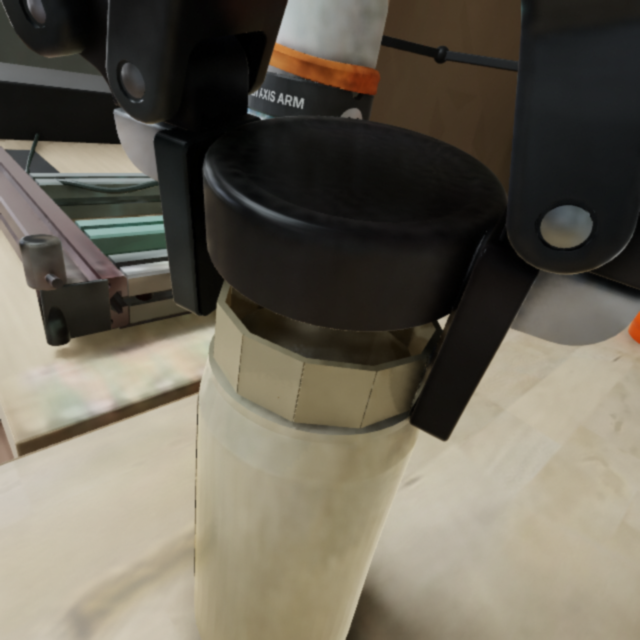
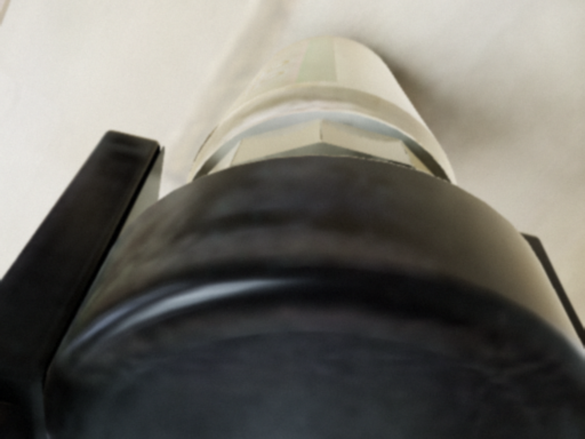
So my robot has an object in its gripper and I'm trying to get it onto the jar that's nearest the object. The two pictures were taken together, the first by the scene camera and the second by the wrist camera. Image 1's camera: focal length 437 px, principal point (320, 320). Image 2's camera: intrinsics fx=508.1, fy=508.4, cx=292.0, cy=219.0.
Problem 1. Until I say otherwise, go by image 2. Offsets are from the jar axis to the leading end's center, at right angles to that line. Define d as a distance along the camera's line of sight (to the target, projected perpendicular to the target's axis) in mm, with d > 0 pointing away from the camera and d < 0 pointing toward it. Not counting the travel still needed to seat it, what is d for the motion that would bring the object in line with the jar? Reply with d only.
2.1
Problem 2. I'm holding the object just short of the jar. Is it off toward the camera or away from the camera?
It's off toward the camera.
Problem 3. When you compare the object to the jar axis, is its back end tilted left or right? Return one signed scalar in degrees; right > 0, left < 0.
0
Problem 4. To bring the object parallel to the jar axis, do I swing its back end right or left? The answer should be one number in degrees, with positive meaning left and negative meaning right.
0
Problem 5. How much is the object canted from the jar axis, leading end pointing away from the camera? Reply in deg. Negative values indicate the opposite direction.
-11
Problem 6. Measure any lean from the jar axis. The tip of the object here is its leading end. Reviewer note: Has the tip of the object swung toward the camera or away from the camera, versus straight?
The tip has swung 11° toward the camera.
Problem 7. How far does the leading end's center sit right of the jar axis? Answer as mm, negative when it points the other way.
-0.1
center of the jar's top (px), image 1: (331, 302)
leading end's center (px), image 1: (343, 244)
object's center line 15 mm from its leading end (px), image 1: (358, 163)
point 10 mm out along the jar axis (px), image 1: (341, 254)
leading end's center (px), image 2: (317, 339)
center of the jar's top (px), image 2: (318, 298)
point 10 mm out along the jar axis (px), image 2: (318, 347)
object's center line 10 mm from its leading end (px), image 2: (316, 420)
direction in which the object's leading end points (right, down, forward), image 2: [0.05, -0.59, 0.80]
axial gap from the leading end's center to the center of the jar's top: 11.2 mm
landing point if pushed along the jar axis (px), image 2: (317, 285)
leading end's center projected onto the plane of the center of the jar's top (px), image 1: (332, 298)
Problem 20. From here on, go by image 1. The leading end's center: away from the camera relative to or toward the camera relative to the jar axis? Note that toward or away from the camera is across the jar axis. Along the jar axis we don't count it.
away
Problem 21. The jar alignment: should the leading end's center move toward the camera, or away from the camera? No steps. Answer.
toward
